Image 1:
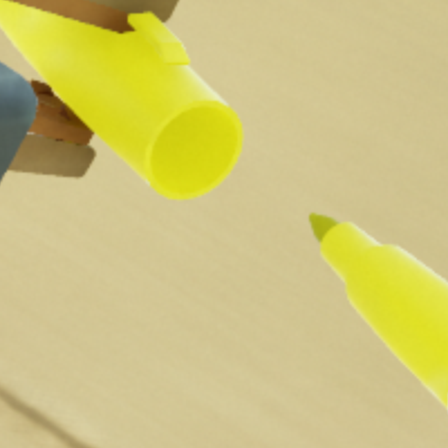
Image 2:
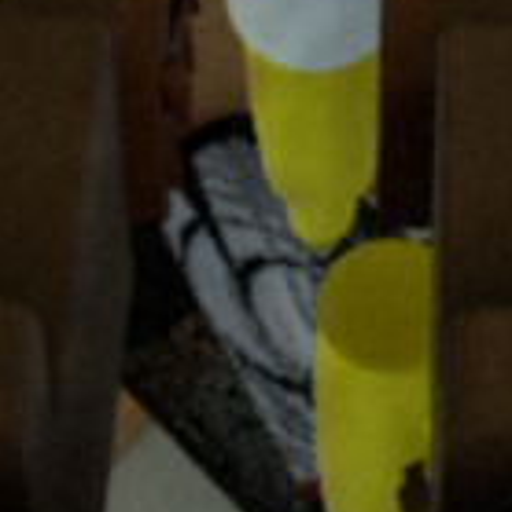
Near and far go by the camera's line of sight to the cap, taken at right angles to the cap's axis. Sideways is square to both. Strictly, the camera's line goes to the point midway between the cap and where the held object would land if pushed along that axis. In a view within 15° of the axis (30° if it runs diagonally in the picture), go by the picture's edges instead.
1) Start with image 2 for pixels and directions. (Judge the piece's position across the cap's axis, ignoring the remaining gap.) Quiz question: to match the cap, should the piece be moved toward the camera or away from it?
Away from it
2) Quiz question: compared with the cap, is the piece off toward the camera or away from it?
Toward it
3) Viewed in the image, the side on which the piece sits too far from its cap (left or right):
Left
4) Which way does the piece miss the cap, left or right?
left
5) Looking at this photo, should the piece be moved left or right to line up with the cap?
It should be moved right.
